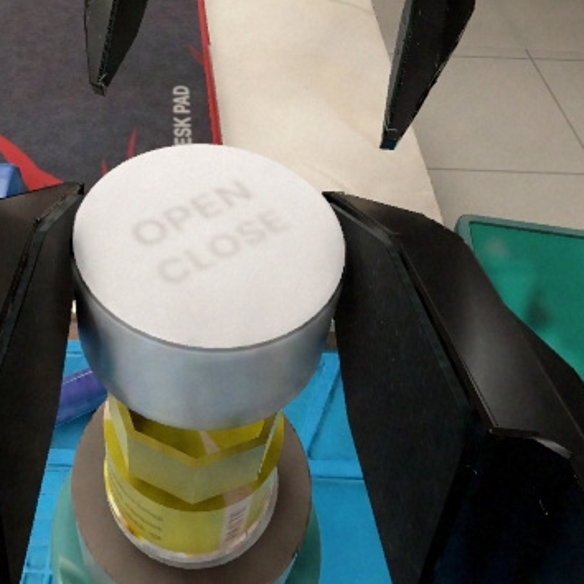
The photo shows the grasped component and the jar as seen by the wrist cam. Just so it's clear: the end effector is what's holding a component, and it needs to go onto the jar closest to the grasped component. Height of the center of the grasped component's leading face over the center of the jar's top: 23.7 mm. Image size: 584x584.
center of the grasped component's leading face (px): (201, 313)
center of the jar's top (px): (197, 376)
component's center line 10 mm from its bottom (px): (205, 267)
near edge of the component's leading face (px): (190, 429)
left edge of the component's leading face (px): (80, 300)
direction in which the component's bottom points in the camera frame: [-0.02, 0.75, 0.66]
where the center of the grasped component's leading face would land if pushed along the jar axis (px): (193, 396)
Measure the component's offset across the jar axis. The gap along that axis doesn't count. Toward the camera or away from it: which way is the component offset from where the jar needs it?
Toward
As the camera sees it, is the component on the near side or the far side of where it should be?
the near side
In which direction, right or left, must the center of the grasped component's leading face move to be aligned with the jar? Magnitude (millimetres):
right, 0.3 mm
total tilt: 2°
